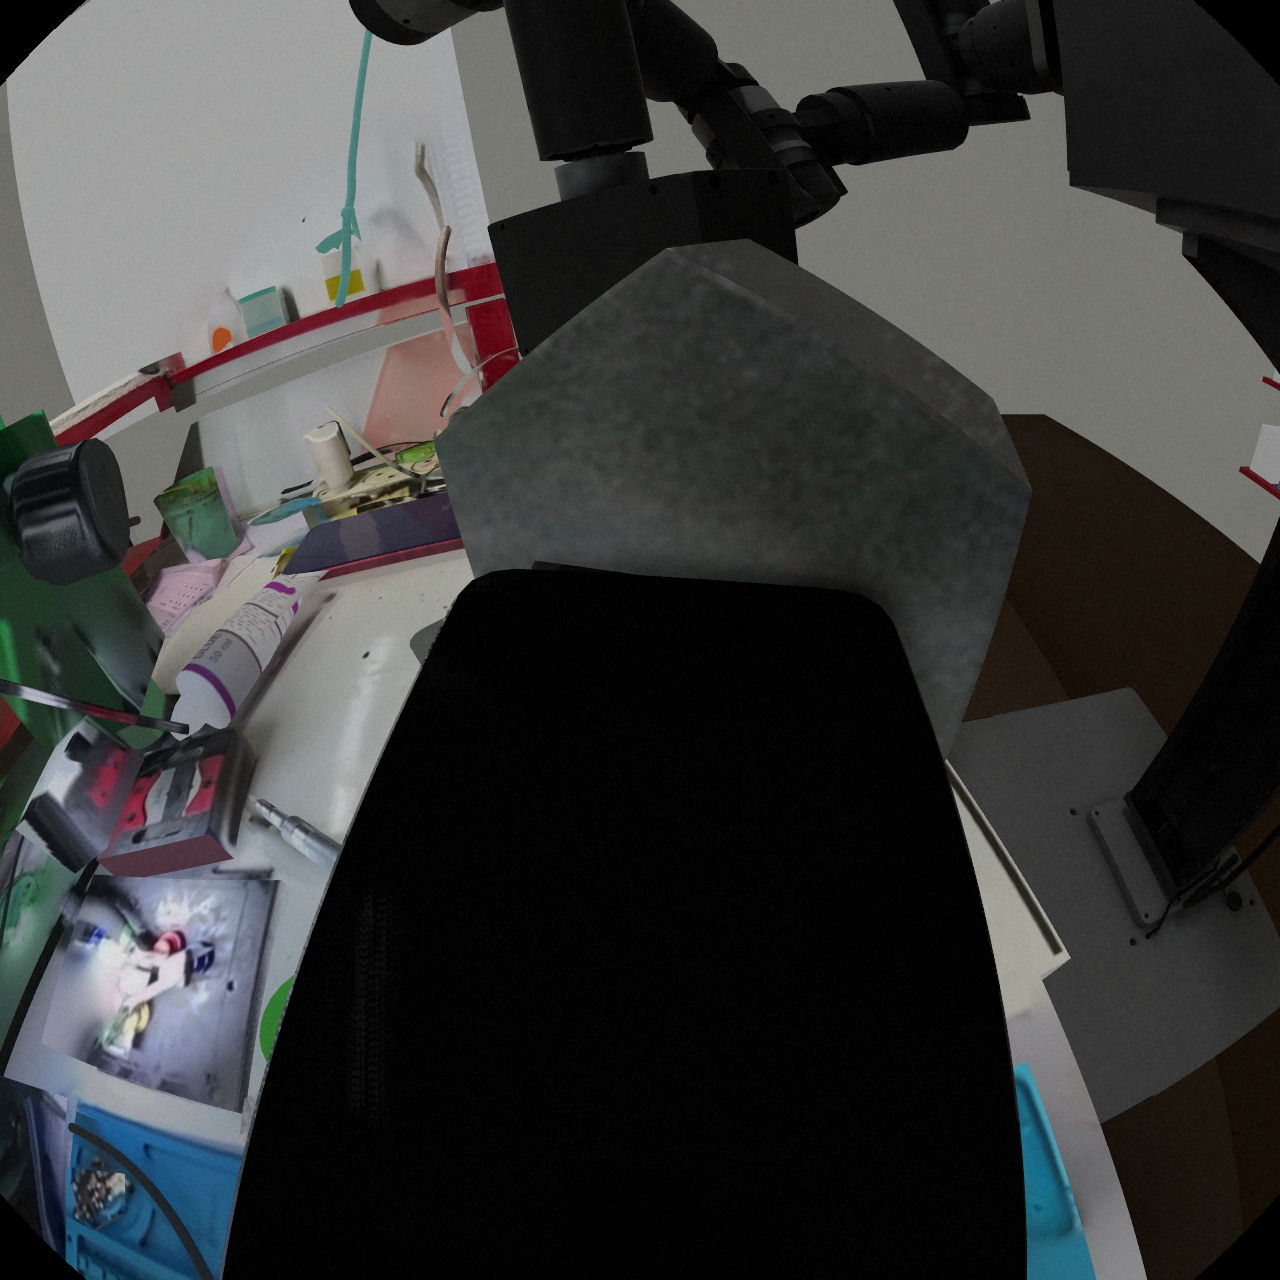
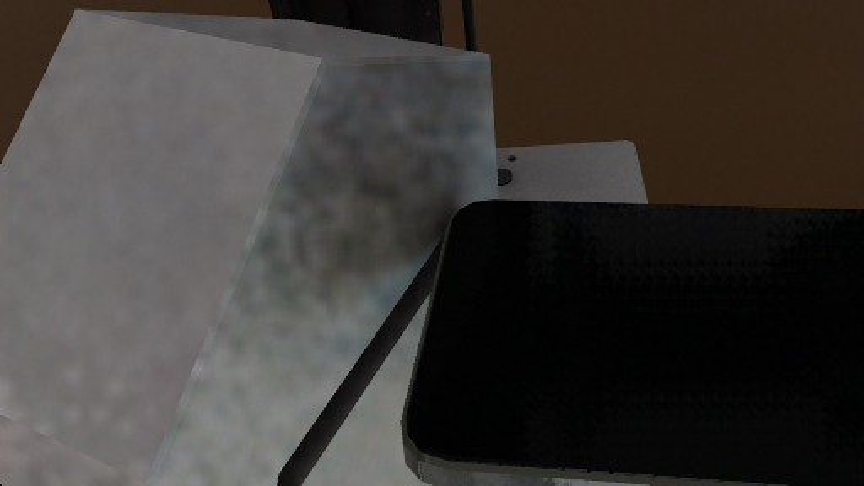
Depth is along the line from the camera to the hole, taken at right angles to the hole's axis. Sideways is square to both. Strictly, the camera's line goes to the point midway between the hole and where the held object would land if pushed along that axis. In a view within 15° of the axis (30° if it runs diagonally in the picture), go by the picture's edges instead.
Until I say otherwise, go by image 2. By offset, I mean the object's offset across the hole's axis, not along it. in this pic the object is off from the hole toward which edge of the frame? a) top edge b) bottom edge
a
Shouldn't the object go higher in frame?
No
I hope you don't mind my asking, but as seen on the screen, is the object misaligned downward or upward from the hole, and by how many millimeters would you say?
Upward, 7 mm
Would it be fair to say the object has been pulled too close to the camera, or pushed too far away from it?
pulled
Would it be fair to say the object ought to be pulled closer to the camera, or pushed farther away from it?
pushed
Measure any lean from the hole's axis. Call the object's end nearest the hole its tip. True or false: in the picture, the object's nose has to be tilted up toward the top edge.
True
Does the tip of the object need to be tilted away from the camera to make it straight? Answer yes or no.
yes
